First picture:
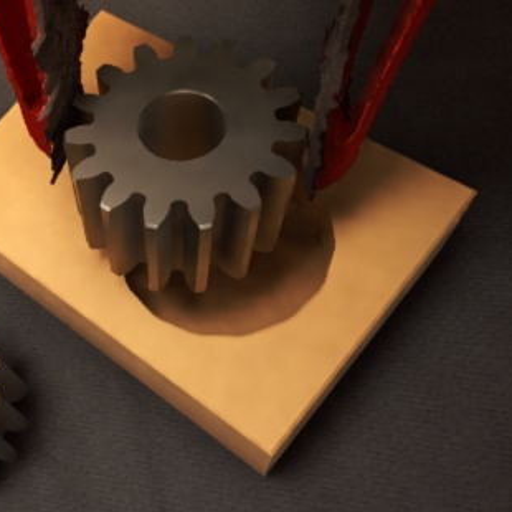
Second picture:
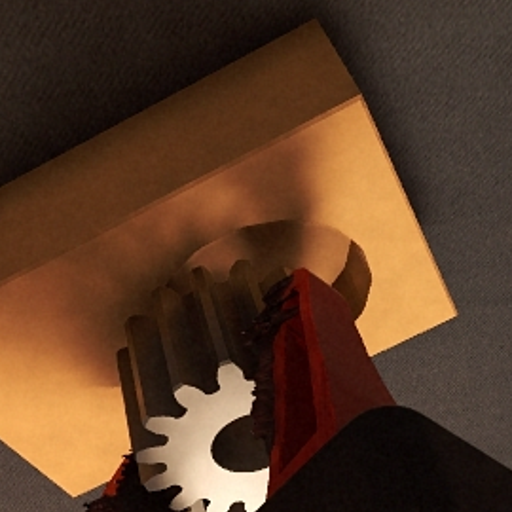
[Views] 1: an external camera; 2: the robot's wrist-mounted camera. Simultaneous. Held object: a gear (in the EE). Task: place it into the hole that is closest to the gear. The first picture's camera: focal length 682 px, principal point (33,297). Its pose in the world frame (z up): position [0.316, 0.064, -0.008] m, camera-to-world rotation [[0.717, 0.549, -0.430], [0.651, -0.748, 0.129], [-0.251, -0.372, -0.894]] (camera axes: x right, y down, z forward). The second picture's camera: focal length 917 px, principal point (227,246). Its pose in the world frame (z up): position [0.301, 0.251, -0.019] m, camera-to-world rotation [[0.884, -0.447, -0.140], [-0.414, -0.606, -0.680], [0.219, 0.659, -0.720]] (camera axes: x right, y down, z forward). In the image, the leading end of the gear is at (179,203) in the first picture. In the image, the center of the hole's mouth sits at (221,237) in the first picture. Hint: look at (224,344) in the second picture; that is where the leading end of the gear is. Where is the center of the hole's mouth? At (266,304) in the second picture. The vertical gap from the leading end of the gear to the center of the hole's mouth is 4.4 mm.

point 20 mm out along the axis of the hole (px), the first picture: (221,188)
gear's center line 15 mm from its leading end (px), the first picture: (180,160)
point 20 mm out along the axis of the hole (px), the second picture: (293,381)
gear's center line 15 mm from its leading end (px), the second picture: (241,399)
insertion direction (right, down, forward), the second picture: [-0.22, -0.66, 0.72]
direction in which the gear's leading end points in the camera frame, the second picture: [-0.21, -0.59, 0.78]
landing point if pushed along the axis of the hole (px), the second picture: (219,327)
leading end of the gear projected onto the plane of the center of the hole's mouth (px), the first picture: (180,213)
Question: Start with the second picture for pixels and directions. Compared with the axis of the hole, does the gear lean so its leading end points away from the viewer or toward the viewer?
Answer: away
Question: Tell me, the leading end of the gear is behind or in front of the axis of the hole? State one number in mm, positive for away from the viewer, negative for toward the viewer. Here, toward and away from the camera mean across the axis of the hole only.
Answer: 2
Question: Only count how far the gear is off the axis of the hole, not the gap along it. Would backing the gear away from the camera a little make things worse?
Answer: Yes
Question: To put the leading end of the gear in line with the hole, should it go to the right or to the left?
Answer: right
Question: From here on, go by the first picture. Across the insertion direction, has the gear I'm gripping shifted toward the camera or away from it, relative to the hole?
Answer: It has shifted away from the camera.
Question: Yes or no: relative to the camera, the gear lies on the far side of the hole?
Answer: Yes
